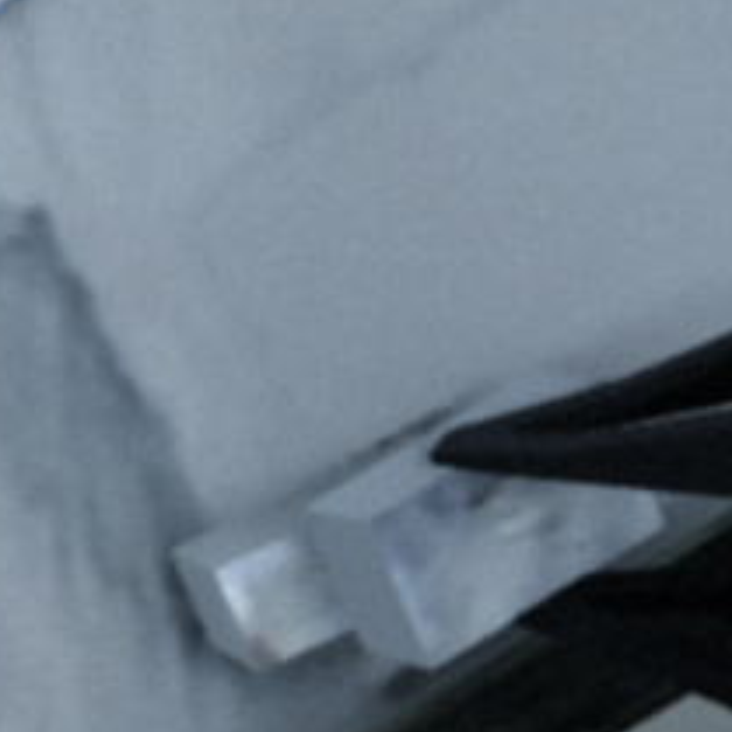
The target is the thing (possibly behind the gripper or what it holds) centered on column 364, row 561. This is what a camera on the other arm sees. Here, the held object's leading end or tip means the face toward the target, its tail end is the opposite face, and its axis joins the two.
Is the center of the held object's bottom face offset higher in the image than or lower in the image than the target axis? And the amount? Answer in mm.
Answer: higher, 20.6 mm
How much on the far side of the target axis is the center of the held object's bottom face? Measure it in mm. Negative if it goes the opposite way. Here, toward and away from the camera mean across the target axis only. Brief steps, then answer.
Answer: Leading end at [446, 510], target at [364, 561]
Gap along the axis ≈ 7.7 mm
Pushed straight on, it lands at [419, 503]
Its miss has a component of 24.8 px away from the camera
Scale that way ≈ 3.39 px/mm
Offset = 24.8 / 3.39 = 7.3 mm
So: 7.3
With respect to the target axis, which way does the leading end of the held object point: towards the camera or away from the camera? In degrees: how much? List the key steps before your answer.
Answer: Leading end at [446, 510]
10 mm back along its center line: [487, 518]
If it were straight, that would be at [482, 521]
The difference has a component of 3.5 px away from the camera
At about 3.62 px/mm, that's 3.5 / 3.62 = 1.0 mm
Its tail end leans asin(1.0 / 10) = 6° that way, so its leading end points towards the camera
So: towards, 6 degrees
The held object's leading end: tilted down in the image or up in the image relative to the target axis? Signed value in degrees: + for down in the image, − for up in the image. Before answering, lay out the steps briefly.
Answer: Leading end at [446, 510]
10 mm back along its center line: [487, 518]
If it were straight, that would be at [482, 521]
The difference has a component of 4.6 px up in the image
At about 3.84 px/mm, that's 4.6 / 3.84 = 1.2 mm
Its tail end leans asin(1.2 / 10) = 7° that way, so its leading end points down in the image
So: 7
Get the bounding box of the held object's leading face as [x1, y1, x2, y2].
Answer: [302, 373, 584, 648]
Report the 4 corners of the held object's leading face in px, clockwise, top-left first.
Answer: [302, 508], [528, 373], [584, 513], [363, 648]
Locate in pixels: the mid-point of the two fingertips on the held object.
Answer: [467, 523]
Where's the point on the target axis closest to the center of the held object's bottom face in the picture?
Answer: [389, 570]
